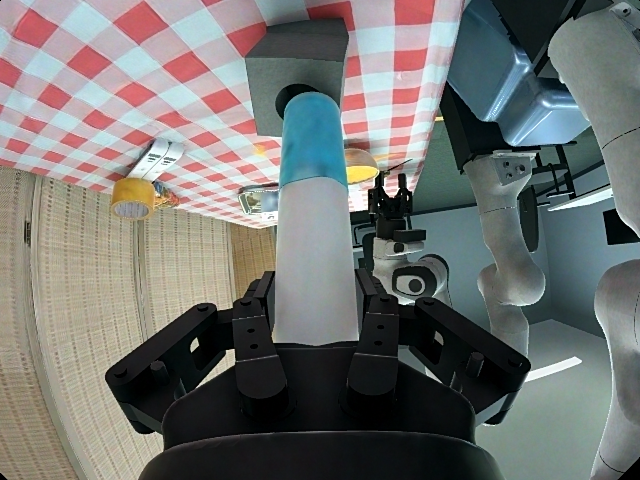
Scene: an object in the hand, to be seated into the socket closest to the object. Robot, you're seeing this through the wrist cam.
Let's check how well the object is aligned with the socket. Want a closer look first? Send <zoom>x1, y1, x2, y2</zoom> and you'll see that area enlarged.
<zoom>50, 0, 380, 330</zoom>
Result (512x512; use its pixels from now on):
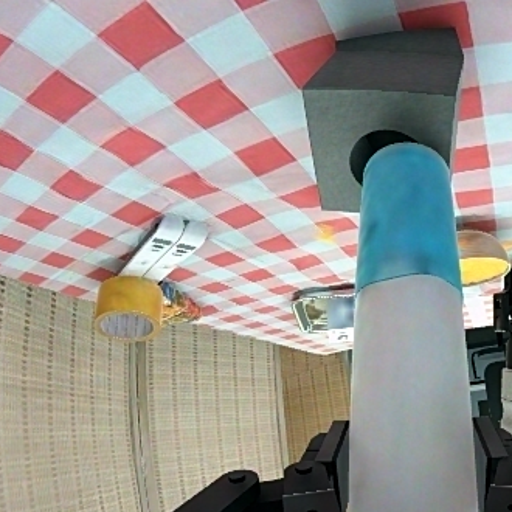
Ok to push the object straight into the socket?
Not yet. Tilt the object's rear end 11° left, pivoting on its leading end. Move the object 9.6 mm left and 3.0 mm to the far side. Then slide it straight in.
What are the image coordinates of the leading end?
(406, 173)
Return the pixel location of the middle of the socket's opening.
(389, 165)
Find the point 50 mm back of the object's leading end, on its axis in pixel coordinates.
(407, 241)
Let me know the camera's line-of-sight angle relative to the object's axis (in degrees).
39°
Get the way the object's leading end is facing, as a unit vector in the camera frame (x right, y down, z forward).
[-0.03, -0.91, 0.41]
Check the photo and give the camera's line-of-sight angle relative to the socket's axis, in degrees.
36°
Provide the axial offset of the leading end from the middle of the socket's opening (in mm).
6.1 mm
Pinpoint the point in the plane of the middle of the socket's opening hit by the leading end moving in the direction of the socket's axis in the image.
(408, 166)
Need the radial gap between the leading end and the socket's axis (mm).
10.0 mm
